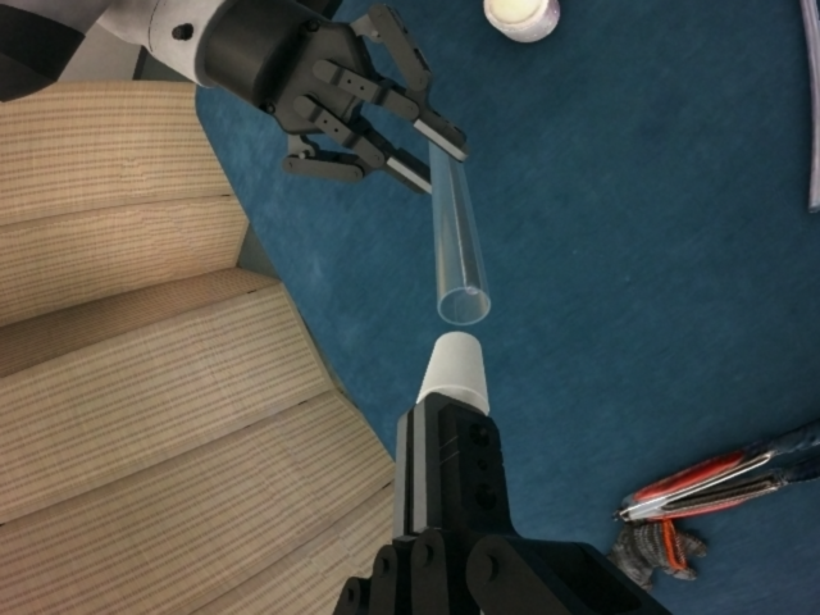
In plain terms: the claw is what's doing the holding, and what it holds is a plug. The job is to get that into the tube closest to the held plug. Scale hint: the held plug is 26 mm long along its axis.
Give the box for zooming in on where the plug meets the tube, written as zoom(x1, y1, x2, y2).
zoom(340, 210, 550, 420)
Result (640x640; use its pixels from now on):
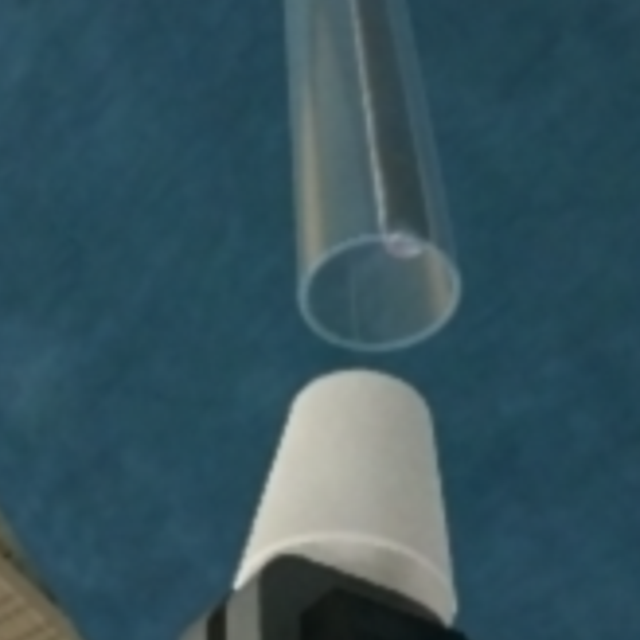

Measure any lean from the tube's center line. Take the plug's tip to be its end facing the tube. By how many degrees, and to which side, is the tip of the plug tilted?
6° to the right

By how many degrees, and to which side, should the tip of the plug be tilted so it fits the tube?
6° to the left

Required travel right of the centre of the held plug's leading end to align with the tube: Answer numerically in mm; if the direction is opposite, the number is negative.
3.6

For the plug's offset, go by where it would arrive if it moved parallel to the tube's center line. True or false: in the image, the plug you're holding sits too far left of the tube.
True

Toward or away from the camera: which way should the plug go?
Away from the camera

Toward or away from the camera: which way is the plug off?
Toward the camera

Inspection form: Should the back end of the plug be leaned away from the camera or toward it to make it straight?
The back end should be leaned 6° away from the camera.

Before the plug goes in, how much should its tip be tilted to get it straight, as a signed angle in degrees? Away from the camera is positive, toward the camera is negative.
-6°

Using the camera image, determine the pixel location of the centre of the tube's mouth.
(380, 296)

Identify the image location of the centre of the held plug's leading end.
(361, 418)

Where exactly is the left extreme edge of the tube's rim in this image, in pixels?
(308, 303)

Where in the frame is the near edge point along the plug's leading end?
(356, 364)

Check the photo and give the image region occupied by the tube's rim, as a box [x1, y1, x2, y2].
[308, 243, 452, 346]

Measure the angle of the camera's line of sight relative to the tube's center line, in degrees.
45

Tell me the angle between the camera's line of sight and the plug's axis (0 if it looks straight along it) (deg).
44

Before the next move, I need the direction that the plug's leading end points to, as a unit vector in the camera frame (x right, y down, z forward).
[0.15, -0.62, 0.77]

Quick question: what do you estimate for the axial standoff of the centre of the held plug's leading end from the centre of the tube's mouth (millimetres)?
27.4

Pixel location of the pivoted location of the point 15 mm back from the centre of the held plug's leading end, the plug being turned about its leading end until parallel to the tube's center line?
(369, 531)

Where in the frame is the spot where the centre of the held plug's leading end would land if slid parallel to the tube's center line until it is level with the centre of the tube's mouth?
(347, 247)
